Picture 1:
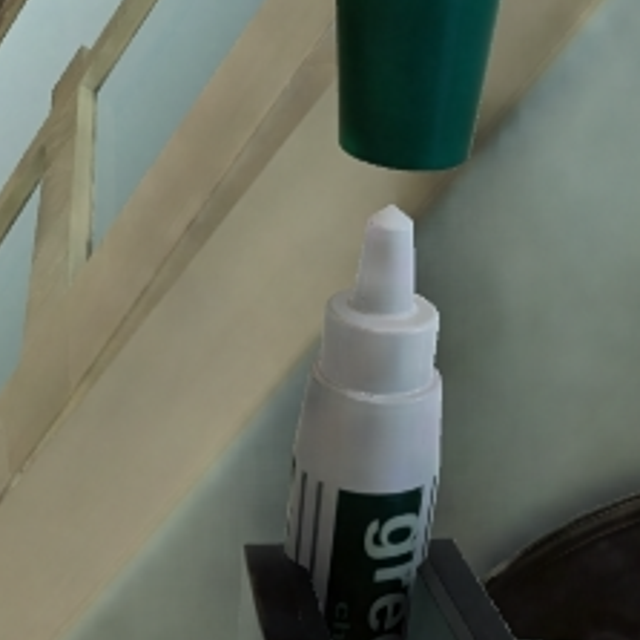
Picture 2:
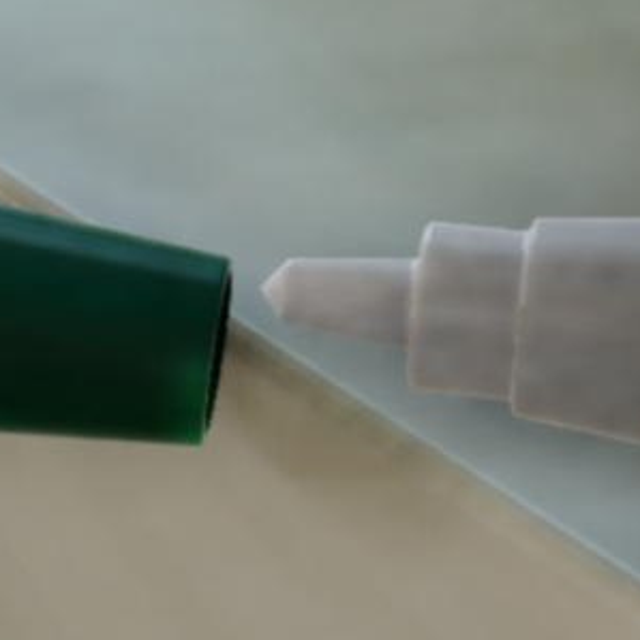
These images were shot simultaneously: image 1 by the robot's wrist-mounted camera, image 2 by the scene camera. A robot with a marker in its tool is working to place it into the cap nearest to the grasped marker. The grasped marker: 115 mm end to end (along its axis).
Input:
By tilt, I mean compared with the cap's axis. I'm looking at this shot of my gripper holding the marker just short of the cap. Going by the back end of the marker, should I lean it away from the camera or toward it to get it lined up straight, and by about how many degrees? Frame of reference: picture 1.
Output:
Away from the camera, 3°
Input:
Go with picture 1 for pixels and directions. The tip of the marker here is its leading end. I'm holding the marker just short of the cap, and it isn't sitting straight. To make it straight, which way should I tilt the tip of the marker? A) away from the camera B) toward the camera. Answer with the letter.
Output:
B
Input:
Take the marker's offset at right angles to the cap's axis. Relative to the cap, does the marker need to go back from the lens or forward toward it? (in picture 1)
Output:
Back from the lens, 9.9 mm.
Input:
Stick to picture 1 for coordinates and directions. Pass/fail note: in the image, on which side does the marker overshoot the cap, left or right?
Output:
Left
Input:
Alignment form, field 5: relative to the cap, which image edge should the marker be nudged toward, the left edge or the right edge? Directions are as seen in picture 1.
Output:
Right edge
